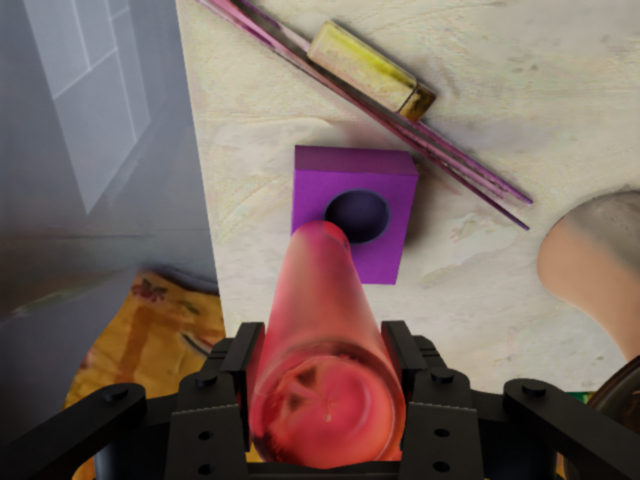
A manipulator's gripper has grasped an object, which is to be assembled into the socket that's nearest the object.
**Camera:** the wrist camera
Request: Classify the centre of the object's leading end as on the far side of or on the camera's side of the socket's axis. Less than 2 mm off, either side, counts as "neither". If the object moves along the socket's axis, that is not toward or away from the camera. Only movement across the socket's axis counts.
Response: Far side
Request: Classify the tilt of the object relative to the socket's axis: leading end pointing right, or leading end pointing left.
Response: Left
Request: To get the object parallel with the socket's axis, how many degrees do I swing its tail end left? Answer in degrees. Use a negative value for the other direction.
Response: 2
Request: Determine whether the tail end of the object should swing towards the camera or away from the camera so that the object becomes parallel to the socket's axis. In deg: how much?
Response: Away, 25 degrees
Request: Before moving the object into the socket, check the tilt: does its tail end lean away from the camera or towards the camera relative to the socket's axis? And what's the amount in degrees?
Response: Towards, 25 degrees
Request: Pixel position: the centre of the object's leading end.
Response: (319, 249)
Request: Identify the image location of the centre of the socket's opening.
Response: (356, 218)
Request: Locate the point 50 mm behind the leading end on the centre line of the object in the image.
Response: (320, 269)
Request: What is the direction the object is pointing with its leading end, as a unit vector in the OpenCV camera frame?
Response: [-0.02, -0.18, 0.98]
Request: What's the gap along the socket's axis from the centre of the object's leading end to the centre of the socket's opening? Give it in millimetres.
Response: 8.5 mm
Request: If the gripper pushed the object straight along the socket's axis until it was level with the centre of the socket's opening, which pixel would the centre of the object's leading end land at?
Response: (318, 241)
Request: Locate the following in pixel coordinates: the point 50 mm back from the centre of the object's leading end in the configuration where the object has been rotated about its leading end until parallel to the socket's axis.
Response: (322, 306)
